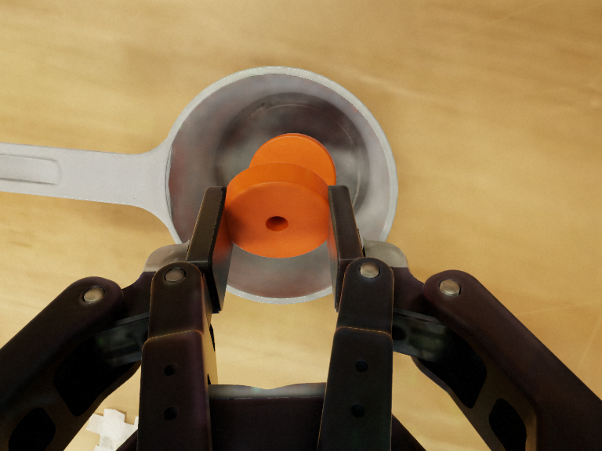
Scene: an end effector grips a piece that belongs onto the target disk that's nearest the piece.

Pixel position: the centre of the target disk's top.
[291, 179]
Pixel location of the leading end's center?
[278, 202]
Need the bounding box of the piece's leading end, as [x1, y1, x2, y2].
[223, 161, 332, 237]
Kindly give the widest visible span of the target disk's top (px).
90 px
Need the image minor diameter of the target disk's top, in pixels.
87 px
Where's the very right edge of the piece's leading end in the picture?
[333, 200]
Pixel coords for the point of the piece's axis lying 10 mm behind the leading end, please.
[278, 224]
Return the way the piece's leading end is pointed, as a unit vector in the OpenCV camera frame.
[-0.02, -0.75, 0.66]
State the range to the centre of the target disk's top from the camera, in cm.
18.5 cm
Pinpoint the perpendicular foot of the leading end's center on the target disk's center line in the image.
[280, 195]
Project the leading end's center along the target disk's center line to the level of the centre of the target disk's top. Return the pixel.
[290, 185]
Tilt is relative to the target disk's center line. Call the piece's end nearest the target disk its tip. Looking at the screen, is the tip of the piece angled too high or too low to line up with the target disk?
Too high
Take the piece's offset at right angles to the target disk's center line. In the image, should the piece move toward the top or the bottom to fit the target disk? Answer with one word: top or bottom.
top
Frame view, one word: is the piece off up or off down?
down
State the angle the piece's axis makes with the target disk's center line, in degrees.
34 deg
